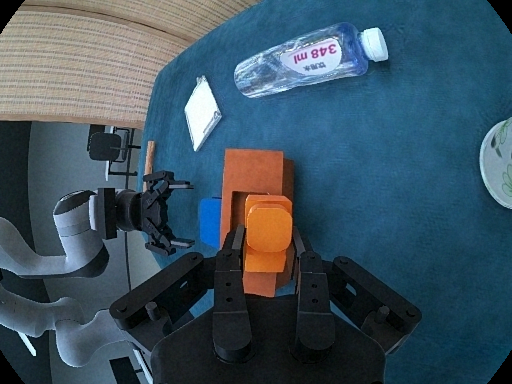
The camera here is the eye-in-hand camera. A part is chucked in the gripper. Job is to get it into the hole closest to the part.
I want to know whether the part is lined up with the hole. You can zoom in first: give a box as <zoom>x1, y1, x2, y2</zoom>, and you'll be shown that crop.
<zoom>150, 180, 300, 330</zoom>
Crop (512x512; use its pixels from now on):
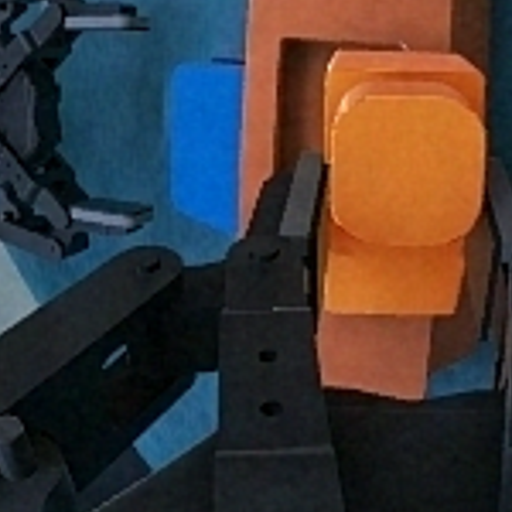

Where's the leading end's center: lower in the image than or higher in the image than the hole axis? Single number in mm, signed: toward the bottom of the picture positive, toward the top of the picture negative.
2.0

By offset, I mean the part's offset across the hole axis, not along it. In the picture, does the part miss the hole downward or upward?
It misses downward in the picture.

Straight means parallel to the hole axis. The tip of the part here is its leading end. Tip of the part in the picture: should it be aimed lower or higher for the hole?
lower

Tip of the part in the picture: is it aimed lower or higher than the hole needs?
higher

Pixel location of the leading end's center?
(393, 173)

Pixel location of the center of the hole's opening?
(336, 162)

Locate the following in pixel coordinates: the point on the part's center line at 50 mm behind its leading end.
(402, 242)

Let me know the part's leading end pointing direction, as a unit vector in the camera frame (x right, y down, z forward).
[0.01, -0.08, 1.00]

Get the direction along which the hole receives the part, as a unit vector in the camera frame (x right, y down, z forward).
[0.02, 0.05, 1.00]

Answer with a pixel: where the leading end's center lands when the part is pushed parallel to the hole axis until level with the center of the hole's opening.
(392, 169)

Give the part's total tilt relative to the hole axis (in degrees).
8°
